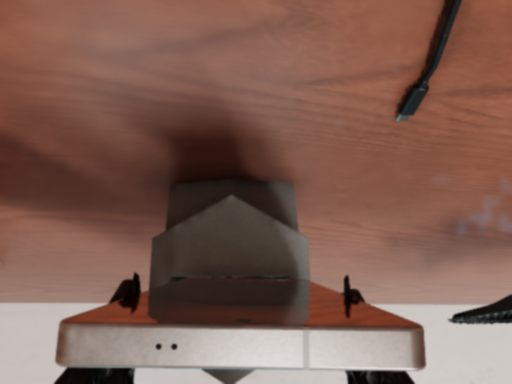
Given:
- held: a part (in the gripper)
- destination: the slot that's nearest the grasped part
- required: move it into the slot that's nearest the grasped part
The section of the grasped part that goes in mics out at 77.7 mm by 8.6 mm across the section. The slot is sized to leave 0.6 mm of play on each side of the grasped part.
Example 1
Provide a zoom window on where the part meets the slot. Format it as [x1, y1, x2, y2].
[80, 94, 370, 384]
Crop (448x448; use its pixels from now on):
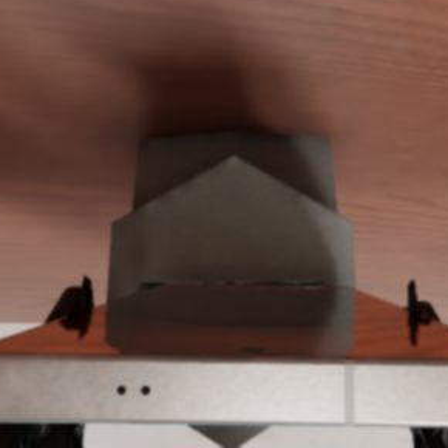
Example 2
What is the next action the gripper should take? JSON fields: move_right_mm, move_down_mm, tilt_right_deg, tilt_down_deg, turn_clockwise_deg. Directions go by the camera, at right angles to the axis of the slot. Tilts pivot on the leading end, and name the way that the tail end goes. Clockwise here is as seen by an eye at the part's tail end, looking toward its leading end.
{"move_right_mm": -10.2, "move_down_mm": -0.4, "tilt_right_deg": 0, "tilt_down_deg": -5, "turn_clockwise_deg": -1}
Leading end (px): [256, 294]
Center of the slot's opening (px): [232, 293]
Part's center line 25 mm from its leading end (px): [256, 299]
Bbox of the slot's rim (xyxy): [138, 281, 324, 306]
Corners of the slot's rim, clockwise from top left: [139, 282], [323, 281], [324, 304], [138, 306]
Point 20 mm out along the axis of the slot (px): [230, 293]
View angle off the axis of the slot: 2 degrees
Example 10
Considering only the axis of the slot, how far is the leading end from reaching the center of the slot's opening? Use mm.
Hard to tell when looking along the axis: roughly 0 to 20 mm. A look from the side would settle it.
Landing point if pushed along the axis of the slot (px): [256, 294]
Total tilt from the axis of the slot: 5 degrees
